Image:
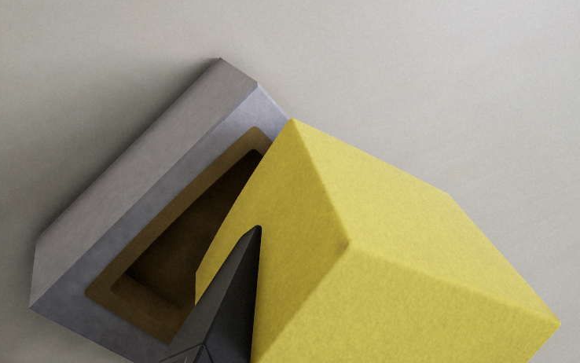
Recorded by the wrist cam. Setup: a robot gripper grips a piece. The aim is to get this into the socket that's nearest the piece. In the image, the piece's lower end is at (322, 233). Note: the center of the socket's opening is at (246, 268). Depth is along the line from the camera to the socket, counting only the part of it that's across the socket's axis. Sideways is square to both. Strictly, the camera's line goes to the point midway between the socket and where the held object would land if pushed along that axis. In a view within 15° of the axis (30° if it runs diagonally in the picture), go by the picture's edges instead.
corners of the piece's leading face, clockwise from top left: (286, 112), (450, 193), (348, 323), (190, 273)
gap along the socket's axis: 11.2 mm
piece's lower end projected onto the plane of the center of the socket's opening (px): (307, 217)
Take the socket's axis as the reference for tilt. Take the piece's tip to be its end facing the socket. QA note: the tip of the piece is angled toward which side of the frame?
Right
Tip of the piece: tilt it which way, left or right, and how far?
14° to the left
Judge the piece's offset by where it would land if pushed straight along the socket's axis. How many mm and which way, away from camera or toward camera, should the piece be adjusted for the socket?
1.9 mm away from the camera.
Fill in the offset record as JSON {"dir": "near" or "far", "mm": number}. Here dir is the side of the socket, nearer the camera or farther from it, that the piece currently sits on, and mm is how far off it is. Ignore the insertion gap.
{"dir": "near", "mm": 1.9}
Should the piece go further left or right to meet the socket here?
left
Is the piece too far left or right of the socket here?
right
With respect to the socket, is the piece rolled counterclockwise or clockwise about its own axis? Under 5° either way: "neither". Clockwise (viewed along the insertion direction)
counterclockwise
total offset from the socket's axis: 26.8 mm
